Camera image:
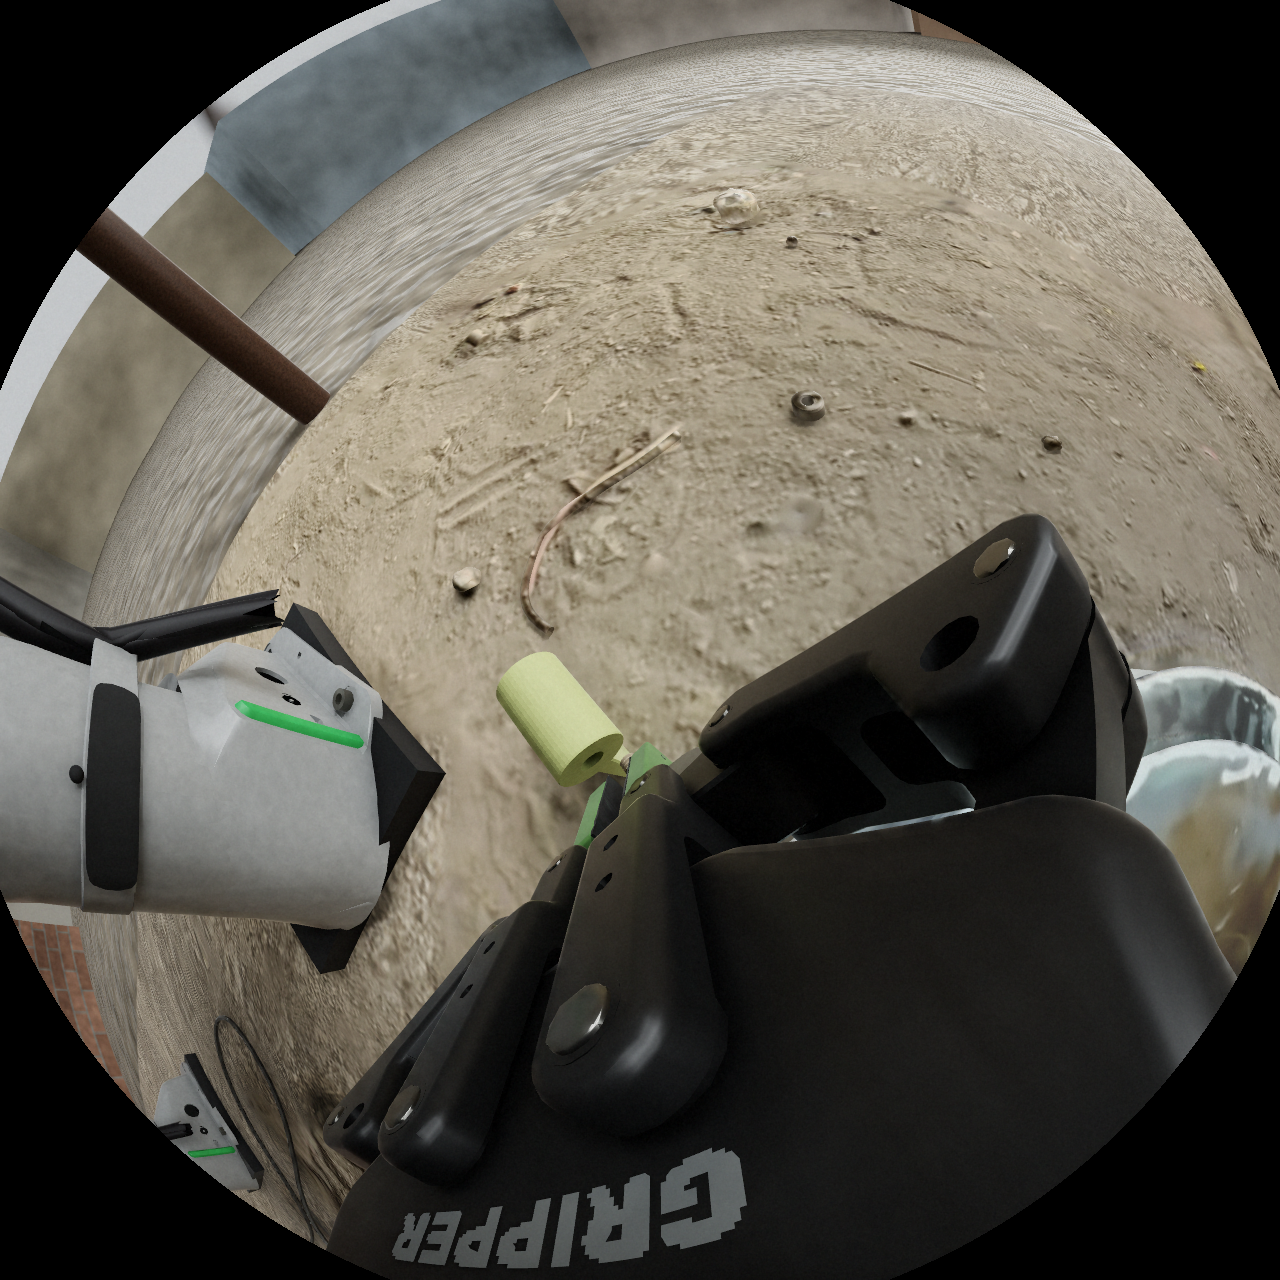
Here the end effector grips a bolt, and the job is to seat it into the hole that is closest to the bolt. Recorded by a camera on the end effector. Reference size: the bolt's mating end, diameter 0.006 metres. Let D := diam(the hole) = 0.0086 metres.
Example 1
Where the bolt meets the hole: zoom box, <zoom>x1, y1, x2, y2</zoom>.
<zoom>550, 650, 670, 770</zoom>
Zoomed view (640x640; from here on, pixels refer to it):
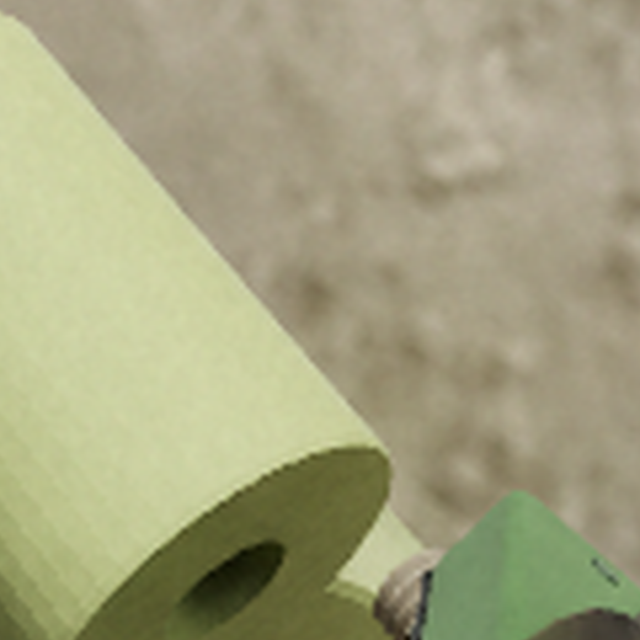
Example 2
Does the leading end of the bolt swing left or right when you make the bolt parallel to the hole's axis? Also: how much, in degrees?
4° left
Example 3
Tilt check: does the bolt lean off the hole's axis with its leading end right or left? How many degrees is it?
4° right
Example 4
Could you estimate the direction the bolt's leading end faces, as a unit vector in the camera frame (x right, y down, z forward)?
[-0.54, -0.58, 0.61]
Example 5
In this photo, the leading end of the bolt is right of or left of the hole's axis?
Right
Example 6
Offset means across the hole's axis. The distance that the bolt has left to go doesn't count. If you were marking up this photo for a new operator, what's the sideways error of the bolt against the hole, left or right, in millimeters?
Right, 8.5 mm
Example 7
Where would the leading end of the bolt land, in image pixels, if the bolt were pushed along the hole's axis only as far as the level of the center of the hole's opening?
(330, 481)
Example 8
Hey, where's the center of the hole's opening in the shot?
(224, 592)
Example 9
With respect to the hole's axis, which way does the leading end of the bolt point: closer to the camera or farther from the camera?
Farther
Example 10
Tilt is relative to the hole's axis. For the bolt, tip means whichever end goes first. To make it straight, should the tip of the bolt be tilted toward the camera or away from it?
The tip should be tilted 11° toward the camera.
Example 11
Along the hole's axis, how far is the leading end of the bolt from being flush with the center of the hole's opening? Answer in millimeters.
7.4 mm
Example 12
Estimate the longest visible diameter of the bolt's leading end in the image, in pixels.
110
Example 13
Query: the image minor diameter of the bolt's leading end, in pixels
51
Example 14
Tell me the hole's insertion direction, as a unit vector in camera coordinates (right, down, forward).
[-0.63, -0.64, 0.44]
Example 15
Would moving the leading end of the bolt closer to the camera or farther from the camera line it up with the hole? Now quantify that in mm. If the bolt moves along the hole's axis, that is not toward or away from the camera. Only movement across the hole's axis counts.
3.1 mm farther
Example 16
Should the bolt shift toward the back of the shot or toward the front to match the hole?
Toward the back
